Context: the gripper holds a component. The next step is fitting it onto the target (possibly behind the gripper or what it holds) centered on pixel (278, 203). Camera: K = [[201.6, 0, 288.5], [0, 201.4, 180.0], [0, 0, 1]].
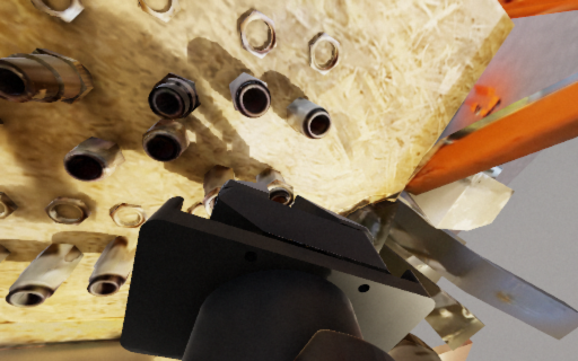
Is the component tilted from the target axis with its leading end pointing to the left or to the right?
Right
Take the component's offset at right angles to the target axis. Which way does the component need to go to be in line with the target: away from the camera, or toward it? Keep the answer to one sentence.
It needs to go away from the camera.
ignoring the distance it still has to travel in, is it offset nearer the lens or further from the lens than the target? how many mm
nearer the lens, 12 mm
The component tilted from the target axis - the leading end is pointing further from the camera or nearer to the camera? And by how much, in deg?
Further, 6°
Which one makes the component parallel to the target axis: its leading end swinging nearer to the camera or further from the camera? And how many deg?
Nearer, 6°
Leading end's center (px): [278, 194]
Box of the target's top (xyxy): [266, 193, 290, 213]
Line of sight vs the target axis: 38°
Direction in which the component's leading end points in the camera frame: [-0.01, -0.47, 0.88]
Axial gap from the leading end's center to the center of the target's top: 4 mm
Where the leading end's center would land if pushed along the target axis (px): [277, 192]
